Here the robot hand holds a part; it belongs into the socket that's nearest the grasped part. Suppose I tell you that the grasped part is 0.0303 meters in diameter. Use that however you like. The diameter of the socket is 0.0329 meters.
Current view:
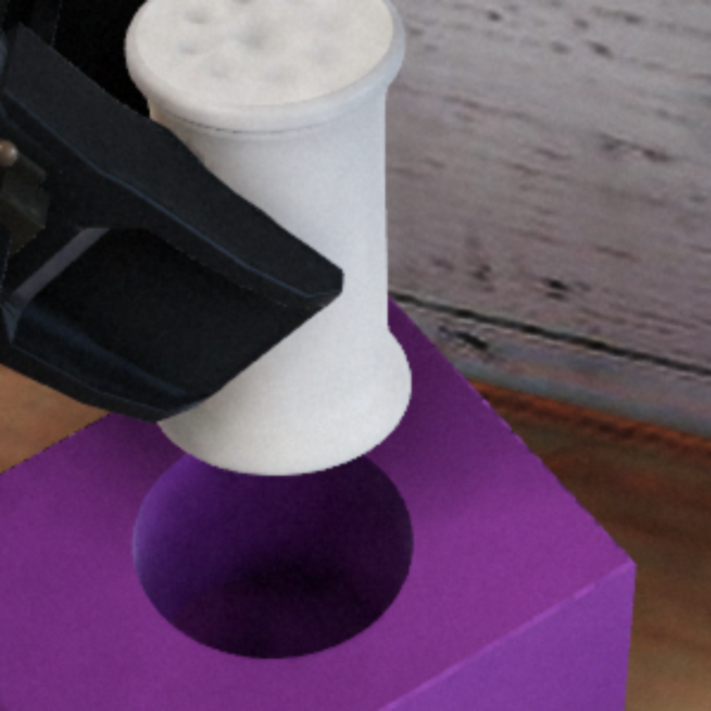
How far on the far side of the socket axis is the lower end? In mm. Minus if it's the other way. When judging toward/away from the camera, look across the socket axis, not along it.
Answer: 10

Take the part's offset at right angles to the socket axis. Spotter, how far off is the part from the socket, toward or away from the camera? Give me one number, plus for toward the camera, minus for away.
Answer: -10 mm

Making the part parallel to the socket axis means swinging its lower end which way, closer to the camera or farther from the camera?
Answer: farther

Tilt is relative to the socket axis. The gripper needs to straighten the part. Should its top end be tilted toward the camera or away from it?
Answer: toward
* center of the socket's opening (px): (272, 541)
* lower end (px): (279, 396)
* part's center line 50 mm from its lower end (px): (265, 36)
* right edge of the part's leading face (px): (410, 390)
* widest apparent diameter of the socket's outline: 281 px
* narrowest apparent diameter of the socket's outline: 228 px
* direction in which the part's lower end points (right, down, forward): [0.06, 0.79, 0.61]
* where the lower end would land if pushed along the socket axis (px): (282, 475)
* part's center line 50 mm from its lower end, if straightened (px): (269, 109)
